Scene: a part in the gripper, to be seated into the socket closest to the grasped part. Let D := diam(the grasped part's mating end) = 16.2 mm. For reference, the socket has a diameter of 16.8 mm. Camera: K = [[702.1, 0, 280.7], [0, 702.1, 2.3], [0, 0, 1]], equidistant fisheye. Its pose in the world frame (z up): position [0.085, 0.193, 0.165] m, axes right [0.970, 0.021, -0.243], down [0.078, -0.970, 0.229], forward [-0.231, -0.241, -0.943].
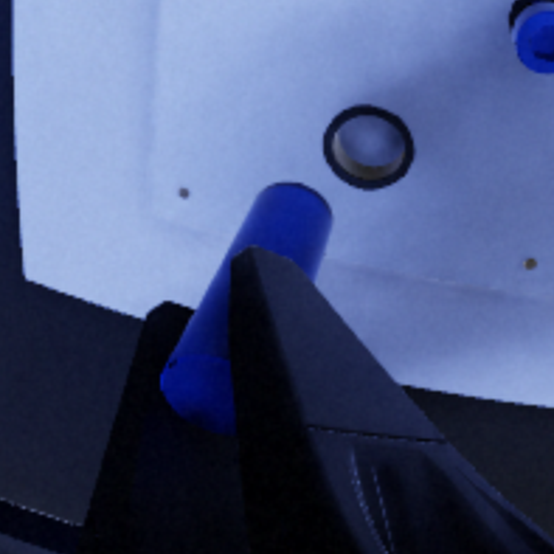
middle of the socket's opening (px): (368, 149)
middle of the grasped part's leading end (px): (292, 216)
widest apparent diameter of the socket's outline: 72 px
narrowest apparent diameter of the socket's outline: 64 px
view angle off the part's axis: 34 degrees
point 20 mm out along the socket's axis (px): (356, 189)
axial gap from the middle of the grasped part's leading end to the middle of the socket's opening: 34.3 mm
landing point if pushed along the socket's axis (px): (325, 143)
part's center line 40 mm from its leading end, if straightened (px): (229, 348)
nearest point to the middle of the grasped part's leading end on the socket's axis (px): (344, 224)

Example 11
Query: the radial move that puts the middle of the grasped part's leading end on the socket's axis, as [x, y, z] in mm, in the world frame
[10.3, -0.2, 0.0]

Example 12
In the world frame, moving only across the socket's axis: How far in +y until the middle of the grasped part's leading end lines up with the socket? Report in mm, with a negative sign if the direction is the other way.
-0.2

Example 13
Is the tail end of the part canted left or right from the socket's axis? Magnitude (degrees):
right, 1 degree

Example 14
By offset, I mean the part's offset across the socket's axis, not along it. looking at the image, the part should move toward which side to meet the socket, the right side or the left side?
the right side

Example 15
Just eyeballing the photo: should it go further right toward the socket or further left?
It should go further right.

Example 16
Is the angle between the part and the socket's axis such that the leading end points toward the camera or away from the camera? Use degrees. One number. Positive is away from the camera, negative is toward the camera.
-1
